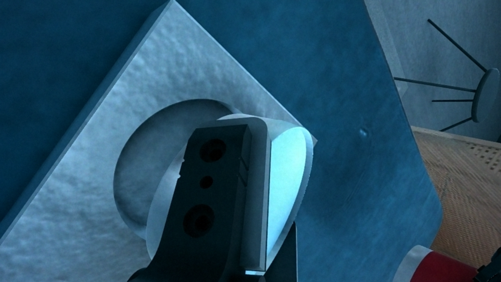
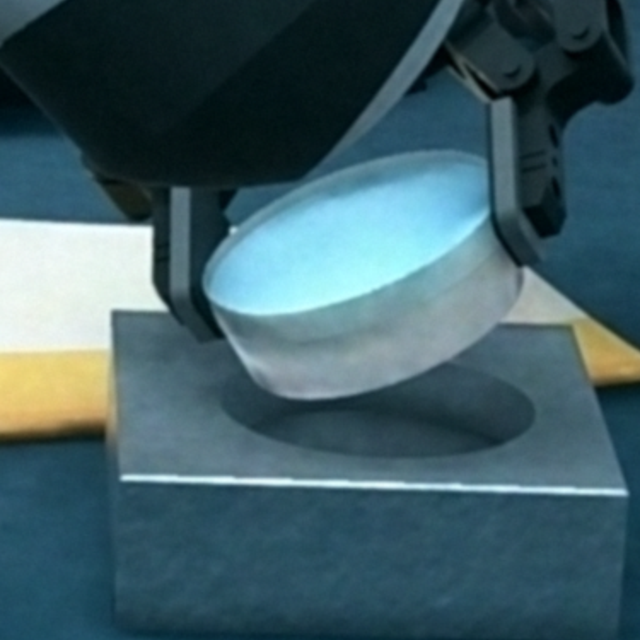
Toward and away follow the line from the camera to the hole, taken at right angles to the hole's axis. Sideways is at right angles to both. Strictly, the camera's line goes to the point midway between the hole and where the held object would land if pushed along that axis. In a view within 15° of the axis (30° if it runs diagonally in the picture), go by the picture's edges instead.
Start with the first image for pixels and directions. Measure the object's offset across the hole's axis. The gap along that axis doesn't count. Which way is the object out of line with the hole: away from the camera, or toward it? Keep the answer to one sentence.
It is out of line toward the camera.

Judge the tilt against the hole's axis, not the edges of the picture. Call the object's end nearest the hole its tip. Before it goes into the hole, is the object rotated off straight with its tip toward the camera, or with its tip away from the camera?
It's rotated with its tip toward the camera.
